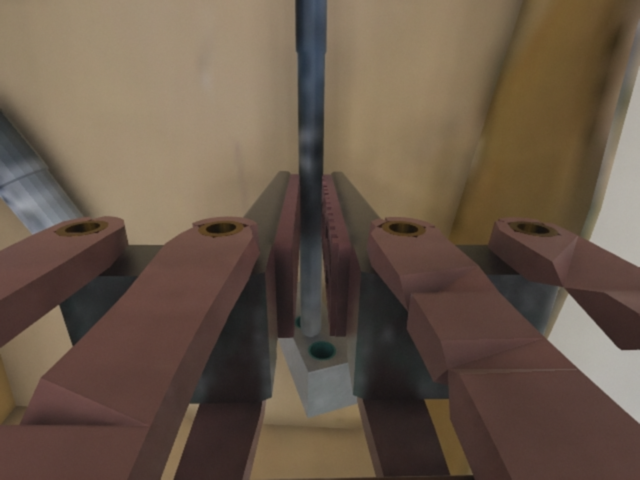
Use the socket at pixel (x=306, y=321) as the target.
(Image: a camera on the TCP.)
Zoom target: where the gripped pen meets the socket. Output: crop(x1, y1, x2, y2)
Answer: crop(250, 270, 360, 380)
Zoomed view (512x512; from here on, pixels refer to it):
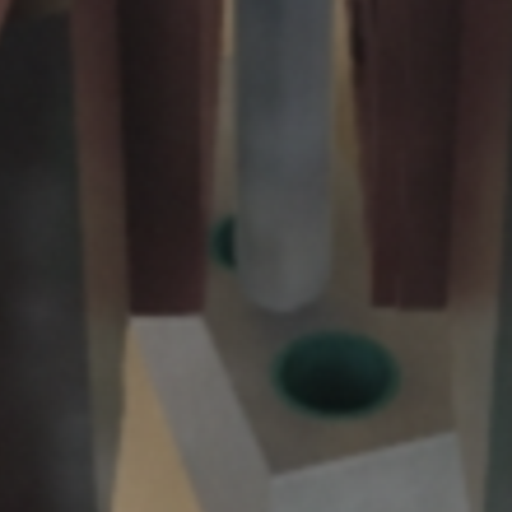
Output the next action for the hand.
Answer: Move the gripped pen 1.6 mm left and 6.7 mm farther from the camera. Then push it straight in.
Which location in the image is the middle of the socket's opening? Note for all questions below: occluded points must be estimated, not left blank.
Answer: (264, 241)
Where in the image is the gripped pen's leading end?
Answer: (283, 286)
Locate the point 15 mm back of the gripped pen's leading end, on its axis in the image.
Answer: (283, 129)
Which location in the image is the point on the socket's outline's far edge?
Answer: (265, 212)
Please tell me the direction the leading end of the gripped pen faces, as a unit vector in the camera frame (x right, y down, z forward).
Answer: [-0.01, 0.92, 0.38]
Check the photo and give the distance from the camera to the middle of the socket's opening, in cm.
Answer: 14.1 cm
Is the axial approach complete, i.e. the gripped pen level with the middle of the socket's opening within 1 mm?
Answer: yes
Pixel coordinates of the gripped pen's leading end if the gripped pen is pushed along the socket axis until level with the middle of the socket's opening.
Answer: (283, 291)
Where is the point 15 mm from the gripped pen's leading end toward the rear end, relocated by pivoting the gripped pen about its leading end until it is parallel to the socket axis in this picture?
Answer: (285, 129)
